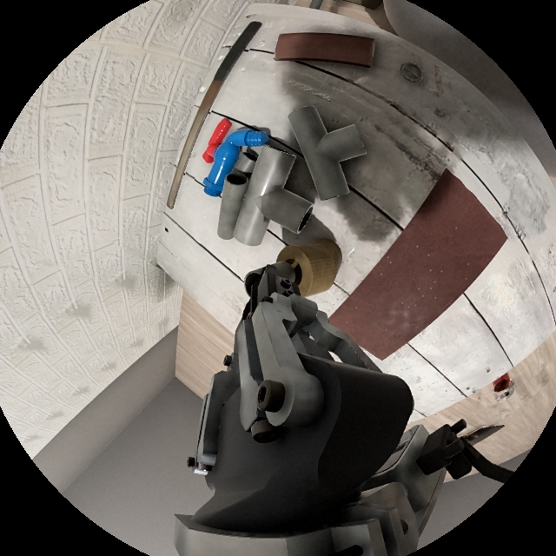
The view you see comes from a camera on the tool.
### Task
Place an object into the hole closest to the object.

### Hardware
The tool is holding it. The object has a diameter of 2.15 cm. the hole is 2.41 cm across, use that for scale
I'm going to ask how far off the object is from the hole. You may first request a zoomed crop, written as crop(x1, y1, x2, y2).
crop(250, 230, 350, 330)
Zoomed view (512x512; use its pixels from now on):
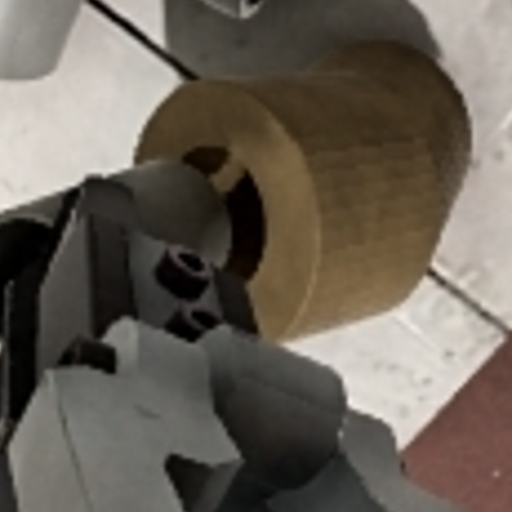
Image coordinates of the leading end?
[170, 225]
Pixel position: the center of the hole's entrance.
[213, 219]
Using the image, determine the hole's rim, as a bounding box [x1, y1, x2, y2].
[165, 145, 266, 293]
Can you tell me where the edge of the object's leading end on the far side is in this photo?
[115, 239]
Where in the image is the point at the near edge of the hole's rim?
[264, 210]
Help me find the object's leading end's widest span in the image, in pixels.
136 px
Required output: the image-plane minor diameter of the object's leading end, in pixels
115 px
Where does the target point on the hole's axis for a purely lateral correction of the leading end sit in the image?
[181, 225]
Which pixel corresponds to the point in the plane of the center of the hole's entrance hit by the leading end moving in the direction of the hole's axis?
[202, 220]
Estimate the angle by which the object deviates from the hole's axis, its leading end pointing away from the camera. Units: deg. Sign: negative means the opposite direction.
20
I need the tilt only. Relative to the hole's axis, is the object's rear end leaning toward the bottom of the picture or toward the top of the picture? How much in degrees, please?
Down, 7 degrees
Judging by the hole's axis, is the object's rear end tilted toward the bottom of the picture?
Yes
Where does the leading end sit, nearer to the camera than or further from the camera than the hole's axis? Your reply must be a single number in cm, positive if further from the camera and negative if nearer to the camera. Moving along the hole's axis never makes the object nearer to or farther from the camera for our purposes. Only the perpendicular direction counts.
0.27
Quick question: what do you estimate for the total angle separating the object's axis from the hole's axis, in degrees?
22 degrees
